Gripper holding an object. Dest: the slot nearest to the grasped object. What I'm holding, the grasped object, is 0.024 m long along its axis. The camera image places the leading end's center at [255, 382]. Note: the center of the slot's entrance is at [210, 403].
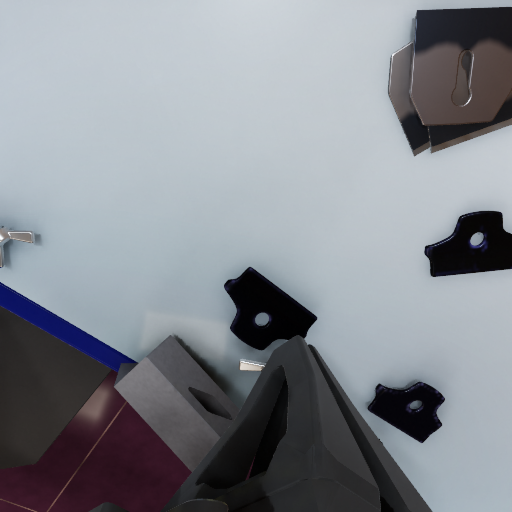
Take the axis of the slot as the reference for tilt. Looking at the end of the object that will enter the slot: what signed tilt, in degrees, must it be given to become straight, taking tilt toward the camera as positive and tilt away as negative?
-3°
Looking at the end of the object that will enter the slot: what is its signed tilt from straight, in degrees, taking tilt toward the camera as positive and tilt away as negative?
3°
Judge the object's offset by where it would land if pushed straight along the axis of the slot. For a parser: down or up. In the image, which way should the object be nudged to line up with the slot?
up
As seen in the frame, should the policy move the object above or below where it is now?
Above
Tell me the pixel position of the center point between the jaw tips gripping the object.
[294, 348]
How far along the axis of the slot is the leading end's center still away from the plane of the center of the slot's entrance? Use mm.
27.6 mm
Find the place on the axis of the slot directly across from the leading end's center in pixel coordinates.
[250, 373]
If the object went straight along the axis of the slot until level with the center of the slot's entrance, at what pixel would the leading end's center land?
[215, 411]
